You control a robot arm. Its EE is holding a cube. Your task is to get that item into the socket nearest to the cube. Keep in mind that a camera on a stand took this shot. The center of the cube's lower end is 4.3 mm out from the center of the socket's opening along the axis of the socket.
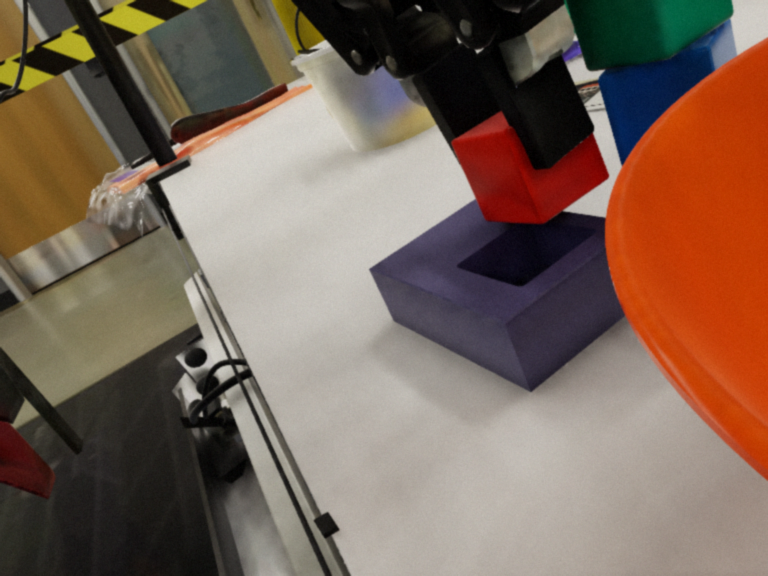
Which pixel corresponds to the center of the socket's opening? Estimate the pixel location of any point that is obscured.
(523, 249)
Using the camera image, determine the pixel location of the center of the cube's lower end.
(545, 201)
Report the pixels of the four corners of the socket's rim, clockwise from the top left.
(454, 266), (525, 217), (599, 230), (520, 288)
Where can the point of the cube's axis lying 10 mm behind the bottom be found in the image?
(534, 173)
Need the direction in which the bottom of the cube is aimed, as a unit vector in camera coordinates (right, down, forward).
[0.44, 0.84, 0.33]
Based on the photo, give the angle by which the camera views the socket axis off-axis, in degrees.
63.6
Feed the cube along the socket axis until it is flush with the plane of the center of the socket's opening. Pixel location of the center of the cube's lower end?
(549, 213)
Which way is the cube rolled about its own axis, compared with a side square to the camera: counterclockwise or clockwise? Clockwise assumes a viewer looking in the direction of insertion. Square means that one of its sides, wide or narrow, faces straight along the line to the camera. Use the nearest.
Counterclockwise
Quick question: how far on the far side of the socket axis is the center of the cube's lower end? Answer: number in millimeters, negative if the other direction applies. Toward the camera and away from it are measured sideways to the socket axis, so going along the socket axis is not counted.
+18.9
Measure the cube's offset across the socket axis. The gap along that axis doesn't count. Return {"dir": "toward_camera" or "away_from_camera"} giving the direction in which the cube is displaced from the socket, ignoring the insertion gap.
{"dir": "away_from_camera"}
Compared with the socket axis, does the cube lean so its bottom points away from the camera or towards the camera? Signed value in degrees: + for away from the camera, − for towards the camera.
-4.9
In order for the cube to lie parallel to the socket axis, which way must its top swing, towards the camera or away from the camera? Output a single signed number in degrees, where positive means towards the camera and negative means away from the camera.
+4.9
